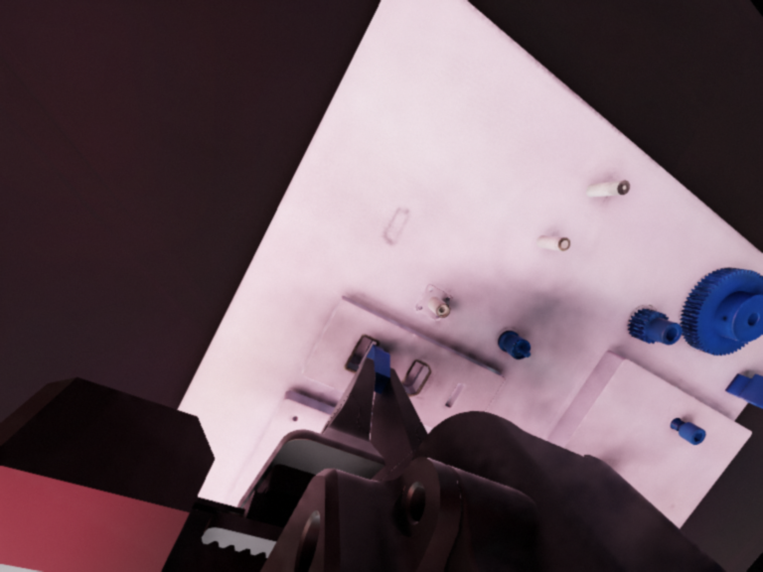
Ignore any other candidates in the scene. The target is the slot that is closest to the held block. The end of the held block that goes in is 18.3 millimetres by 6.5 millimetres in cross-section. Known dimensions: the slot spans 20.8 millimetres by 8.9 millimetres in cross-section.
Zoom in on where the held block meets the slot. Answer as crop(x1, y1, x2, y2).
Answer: crop(320, 320, 420, 420)
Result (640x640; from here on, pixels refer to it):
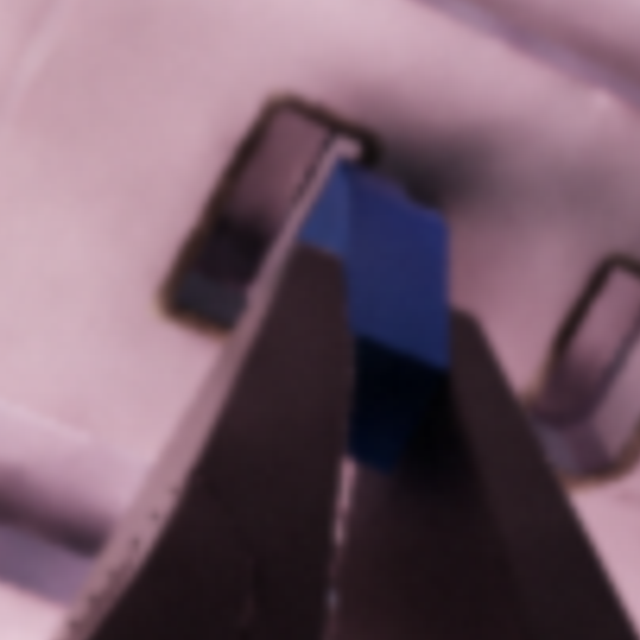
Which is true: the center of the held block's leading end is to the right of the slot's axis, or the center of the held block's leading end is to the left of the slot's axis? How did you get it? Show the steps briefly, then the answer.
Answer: Leading end at (322, 255), slot at (268, 224)
Gap along the axis ≈ 0.8 mm
Pushed straight in, it lands at (321, 252)
Its miss has a component of 44.4 px to the right
Scale that way ≈ 11.23 px/mm
Offset = 44.4 / 11.23 = 4.0 mm
=> right
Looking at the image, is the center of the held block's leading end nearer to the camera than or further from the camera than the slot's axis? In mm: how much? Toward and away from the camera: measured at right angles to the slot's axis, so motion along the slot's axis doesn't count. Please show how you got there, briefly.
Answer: Leading end at (322, 255), slot at (268, 224)
Gap along the axis ≈ 0.8 mm
Pushed straight in, it lands at (321, 252)
Its miss has a component of 41.9 px further from the camera
Scale that way ≈ 10.21 px/mm
Offset = 41.9 / 10.21 = 4.1 mm
=> further, 4.1 mm
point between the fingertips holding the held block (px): (342, 310)
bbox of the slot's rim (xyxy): [168, 105, 367, 340]
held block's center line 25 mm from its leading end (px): (367, 394)
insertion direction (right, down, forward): [-0.17, -0.22, 0.96]
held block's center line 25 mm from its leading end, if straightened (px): (366, 399)
